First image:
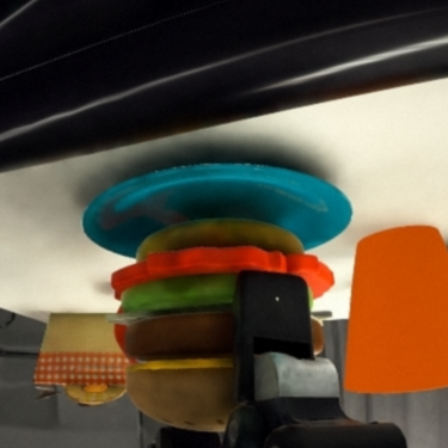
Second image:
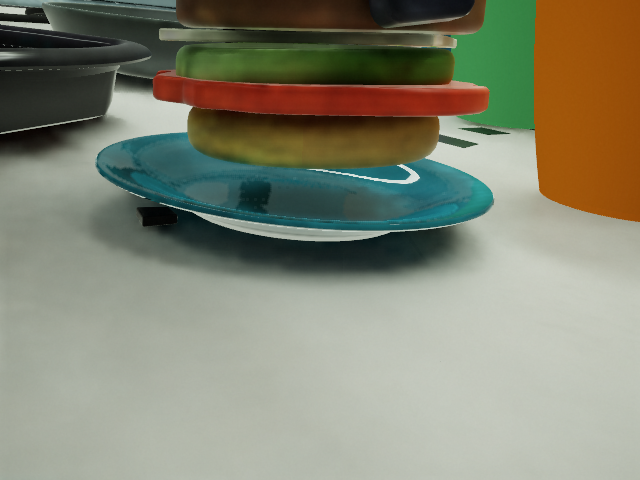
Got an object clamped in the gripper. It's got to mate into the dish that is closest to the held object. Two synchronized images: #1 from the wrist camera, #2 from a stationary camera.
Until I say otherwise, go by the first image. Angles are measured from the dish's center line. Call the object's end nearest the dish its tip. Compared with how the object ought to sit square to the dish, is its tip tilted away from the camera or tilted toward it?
Away from the camera
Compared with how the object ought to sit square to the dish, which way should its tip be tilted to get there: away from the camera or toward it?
Toward it
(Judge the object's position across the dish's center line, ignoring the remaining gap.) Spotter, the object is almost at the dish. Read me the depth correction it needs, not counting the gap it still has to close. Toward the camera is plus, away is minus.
+4.3 mm
